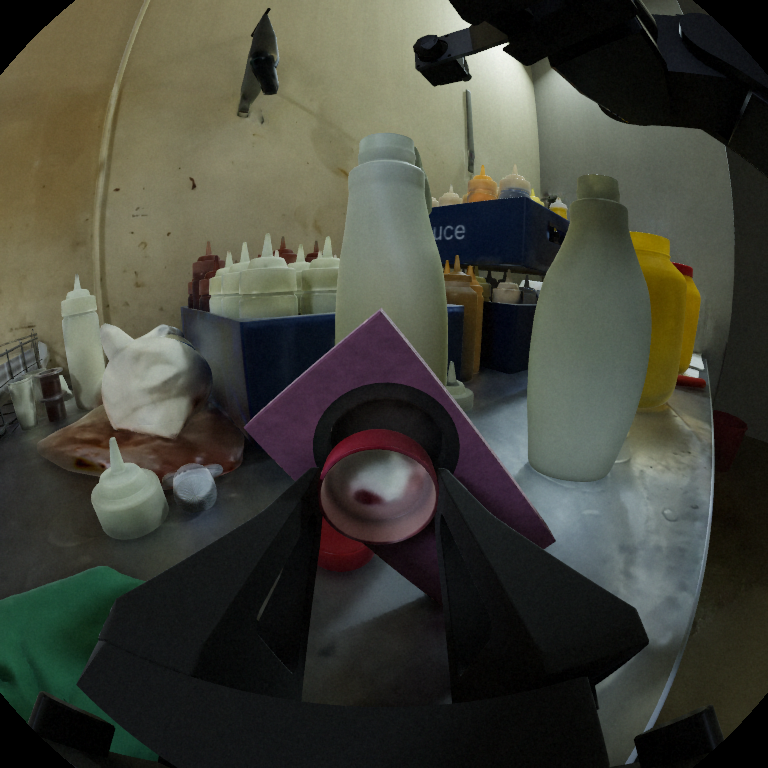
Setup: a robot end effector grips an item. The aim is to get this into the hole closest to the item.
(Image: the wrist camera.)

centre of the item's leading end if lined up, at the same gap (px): [385, 454]
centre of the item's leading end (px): [378, 476]
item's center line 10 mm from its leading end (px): [378, 492]
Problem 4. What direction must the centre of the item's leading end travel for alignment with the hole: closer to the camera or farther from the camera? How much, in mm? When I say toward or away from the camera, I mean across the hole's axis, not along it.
closer, 9.1 mm
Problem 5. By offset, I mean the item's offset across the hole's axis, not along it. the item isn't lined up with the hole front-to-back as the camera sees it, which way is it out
back, away from the camera
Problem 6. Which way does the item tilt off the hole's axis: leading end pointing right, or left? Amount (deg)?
left, 1 degree
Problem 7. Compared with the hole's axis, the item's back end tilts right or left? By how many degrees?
right, 1 degree
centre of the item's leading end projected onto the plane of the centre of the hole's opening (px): [378, 476]
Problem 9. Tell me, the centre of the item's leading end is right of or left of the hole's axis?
left
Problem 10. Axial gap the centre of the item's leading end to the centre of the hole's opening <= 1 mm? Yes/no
yes
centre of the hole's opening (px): [386, 453]
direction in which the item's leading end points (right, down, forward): [0.00, -0.28, 0.96]
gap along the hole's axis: 0.2 mm
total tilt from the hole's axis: 1 degree
